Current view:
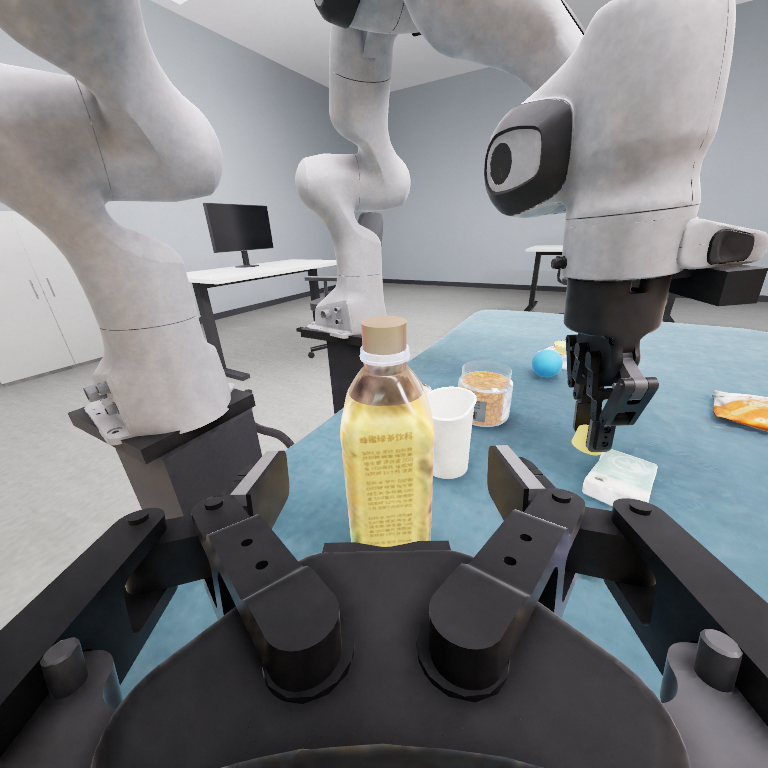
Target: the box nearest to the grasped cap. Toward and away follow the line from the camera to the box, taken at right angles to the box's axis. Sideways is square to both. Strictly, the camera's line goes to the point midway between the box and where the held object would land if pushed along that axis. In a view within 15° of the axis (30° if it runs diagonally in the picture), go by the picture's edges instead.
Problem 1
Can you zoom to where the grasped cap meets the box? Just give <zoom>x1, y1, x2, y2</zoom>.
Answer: <zoom>430, 340, 700, 610</zoom>
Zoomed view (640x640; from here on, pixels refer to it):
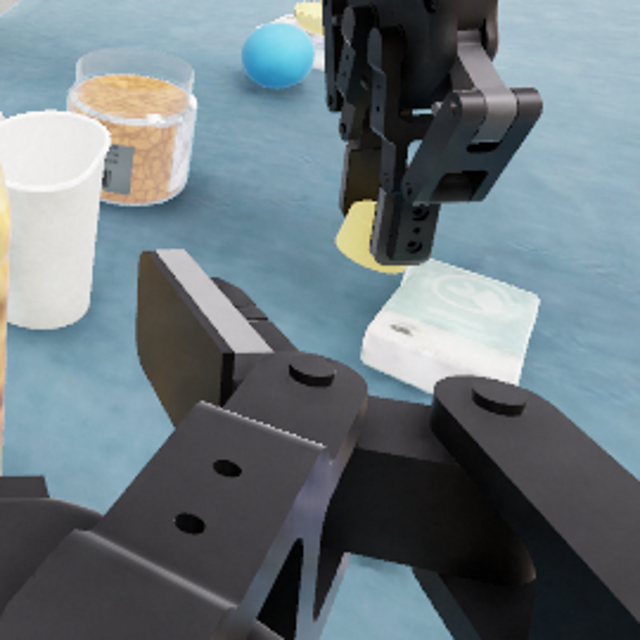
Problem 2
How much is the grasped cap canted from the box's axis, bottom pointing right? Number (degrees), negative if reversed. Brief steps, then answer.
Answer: Bottom at (370, 253)
10 mm back along its center line: (379, 235)
If it were straight, that would be at (375, 234)
The difference has a component of 3.9 px right
At about 2.6 px/mm, that's 3.9 / 2.6 = 1.5 mm
Its top leans asin(1.5 / 10) = 9° that way, so its bottom points left
So: -9
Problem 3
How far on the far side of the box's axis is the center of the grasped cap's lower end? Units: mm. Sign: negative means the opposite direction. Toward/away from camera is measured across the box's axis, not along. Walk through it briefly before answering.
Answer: Bottom at (370, 253), box at (458, 310)
Gap along the axis ≈ 7.7 mm
Pushed straight on, it lands at (366, 267)
Its miss has a component of 14.3 px away from the camera
Scale that way ≈ 1.19 px/mm
Offset = 14.3 / 1.19 = 12.0 mm
So: 12.0
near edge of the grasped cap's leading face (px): (365, 267)
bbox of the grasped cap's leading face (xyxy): [335, 233, 406, 274]
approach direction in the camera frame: [0.03, 0.91, 0.42]
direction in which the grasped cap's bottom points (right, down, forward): [-0.14, 0.89, 0.43]
